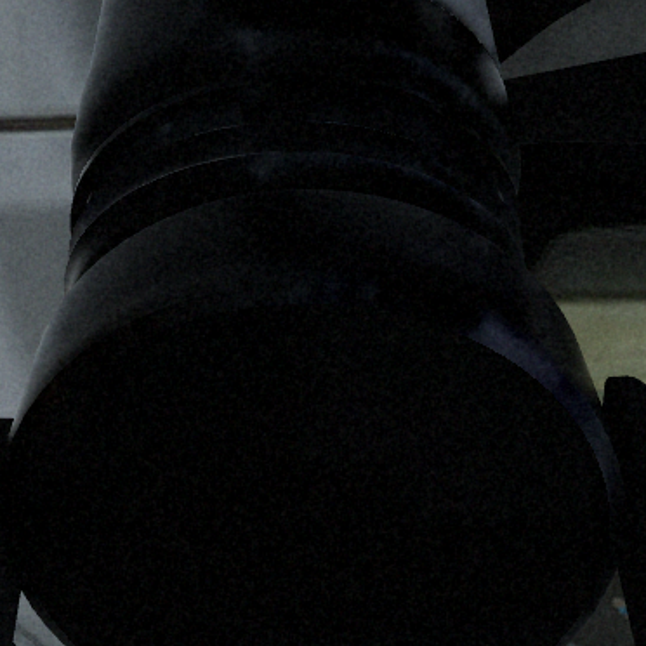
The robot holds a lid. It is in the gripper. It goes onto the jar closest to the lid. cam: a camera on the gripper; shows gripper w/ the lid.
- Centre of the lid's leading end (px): [308, 425]
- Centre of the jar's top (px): [296, 337]
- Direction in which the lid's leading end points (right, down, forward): [0.02, -0.43, 0.90]
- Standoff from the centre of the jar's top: 12 mm
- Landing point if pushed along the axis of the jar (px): [306, 333]
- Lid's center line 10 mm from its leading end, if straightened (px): [309, 510]
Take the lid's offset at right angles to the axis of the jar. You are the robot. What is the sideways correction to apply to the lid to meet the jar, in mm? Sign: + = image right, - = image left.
-1 mm
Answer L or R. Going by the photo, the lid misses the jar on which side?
R
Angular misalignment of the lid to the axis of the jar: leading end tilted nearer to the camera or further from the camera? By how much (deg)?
Further, 19°
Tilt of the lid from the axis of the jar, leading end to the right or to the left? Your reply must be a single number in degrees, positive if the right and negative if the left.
0
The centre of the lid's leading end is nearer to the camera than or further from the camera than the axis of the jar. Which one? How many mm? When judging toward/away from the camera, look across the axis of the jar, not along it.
Nearer, 1 mm
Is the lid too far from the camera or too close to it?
Too close to the camera, by 1 mm.
